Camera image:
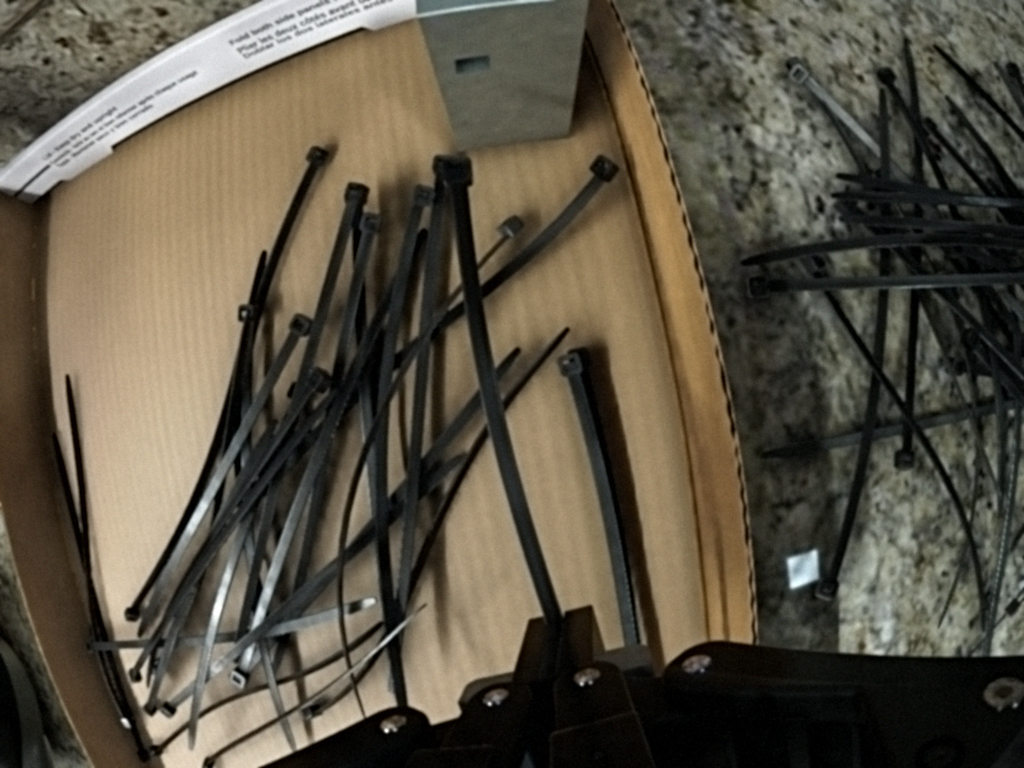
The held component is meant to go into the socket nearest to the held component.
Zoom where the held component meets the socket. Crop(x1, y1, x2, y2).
crop(310, 0, 610, 300)
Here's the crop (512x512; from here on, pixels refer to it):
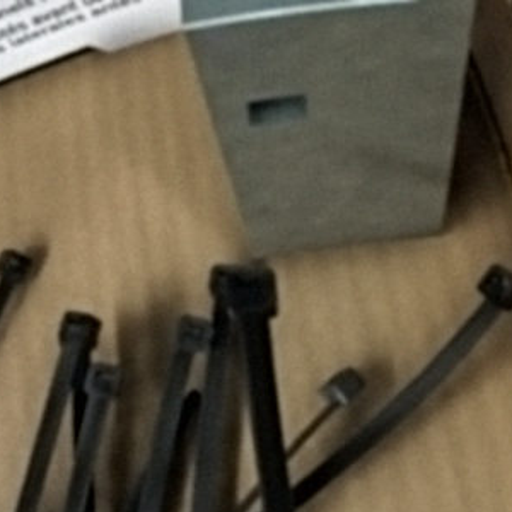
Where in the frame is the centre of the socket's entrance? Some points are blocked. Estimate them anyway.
(277, 110)
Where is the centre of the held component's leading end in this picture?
(247, 272)
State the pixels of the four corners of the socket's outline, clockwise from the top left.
(243, 102), (306, 93), (309, 118), (249, 127)
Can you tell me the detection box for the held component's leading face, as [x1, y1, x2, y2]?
[222, 258, 272, 285]
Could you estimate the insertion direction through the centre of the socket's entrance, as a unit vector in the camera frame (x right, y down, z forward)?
[-0.12, -0.99, 0.02]
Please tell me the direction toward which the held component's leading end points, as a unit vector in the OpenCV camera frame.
[-0.26, -0.96, 0.03]
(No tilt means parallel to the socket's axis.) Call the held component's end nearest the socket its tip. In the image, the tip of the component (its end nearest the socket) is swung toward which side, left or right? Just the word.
left
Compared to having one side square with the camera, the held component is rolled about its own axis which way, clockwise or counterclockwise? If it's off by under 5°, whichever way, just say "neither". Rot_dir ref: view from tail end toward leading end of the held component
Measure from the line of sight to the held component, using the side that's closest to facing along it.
neither
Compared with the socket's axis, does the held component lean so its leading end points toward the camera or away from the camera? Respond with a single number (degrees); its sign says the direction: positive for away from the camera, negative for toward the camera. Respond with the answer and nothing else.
1
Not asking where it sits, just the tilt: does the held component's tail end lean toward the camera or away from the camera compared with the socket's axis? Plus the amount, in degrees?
Toward, 1°
